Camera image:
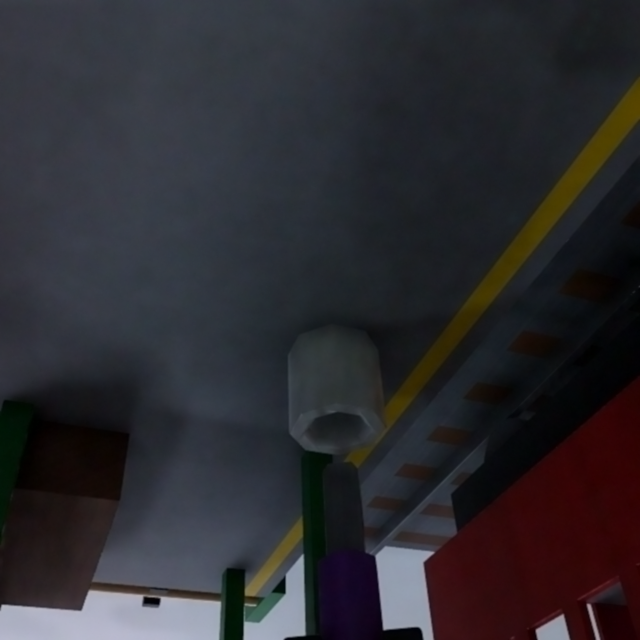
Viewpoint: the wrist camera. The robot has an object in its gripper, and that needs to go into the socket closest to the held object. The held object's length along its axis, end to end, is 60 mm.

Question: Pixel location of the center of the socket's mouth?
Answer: [338, 431]
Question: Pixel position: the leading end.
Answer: [341, 469]
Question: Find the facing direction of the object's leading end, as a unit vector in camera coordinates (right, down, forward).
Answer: [-0.04, -0.68, 0.73]
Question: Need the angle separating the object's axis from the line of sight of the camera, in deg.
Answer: 54 degrees
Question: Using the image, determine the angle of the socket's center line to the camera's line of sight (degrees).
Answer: 58 degrees
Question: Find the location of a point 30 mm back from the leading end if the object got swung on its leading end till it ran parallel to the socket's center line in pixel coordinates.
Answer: [349, 598]
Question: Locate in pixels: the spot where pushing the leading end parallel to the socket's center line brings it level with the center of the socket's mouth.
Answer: [338, 429]
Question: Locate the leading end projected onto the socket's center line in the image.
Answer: [340, 470]
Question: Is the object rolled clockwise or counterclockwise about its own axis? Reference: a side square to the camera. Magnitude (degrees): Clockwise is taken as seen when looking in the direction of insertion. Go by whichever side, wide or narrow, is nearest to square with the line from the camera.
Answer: Counterclockwise, 4 degrees
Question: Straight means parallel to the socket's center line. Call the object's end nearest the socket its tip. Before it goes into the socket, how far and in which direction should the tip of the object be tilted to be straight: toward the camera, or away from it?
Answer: 7° toward the camera
